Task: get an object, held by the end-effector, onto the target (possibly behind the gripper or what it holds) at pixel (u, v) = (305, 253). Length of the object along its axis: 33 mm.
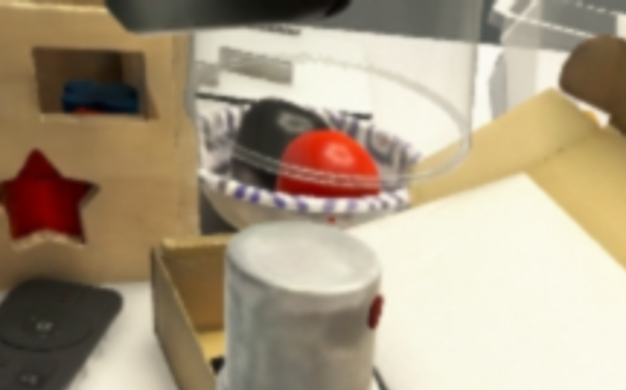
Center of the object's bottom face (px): [332, 119]
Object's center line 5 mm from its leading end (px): [336, 67]
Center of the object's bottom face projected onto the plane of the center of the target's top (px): [322, 275]
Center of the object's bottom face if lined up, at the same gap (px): [313, 99]
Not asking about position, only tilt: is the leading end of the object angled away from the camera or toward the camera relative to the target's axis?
Away
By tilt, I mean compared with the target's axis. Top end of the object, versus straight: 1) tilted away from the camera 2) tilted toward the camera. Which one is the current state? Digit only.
2
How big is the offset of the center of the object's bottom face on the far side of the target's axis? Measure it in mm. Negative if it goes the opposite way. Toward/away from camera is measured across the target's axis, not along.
-5.0
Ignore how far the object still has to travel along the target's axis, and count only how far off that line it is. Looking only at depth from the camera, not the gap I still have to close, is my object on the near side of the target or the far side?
It's on the near side.
